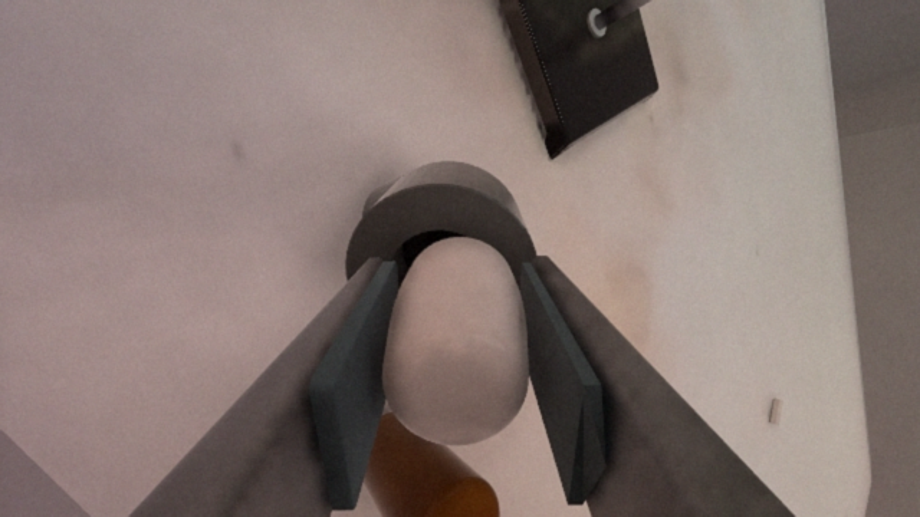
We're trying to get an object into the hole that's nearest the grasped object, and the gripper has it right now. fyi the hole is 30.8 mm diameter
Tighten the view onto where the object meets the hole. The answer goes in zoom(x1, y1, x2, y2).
zoom(360, 160, 690, 490)
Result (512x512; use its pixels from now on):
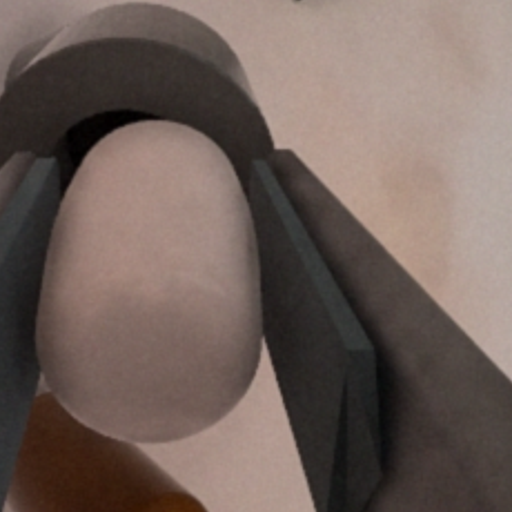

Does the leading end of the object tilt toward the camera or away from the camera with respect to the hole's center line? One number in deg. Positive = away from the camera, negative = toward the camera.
7

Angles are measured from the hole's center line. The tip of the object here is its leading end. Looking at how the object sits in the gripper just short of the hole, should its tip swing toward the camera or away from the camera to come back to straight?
Its tip should swing 7° toward the camera.

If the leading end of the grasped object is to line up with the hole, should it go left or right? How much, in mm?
left, 5.6 mm

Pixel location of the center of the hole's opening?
(127, 188)

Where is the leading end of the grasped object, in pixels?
(156, 200)

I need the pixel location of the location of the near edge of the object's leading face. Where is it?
(167, 120)

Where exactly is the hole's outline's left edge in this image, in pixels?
(44, 177)

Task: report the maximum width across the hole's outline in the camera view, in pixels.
166 px

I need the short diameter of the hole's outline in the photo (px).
146 px

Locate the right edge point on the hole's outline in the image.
(209, 198)

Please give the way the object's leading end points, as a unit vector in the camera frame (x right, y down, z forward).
[0.02, -0.30, 0.95]

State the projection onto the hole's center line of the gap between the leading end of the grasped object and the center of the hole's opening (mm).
4.3 mm

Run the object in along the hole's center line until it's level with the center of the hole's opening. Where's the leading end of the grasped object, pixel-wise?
(157, 188)
